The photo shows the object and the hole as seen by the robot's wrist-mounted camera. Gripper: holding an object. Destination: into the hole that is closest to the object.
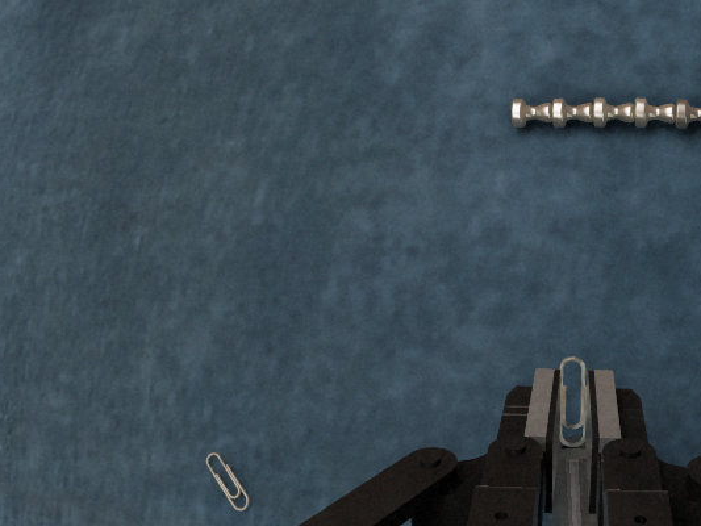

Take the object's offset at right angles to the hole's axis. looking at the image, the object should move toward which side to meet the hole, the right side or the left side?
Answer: the right side
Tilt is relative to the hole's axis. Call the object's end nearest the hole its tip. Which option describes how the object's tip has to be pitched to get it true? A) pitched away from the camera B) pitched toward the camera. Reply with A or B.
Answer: B
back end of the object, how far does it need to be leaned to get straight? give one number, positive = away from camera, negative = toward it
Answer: +11°
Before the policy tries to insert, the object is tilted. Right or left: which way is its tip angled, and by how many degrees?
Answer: Left, 4 degrees
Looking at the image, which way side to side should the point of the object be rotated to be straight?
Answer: Right
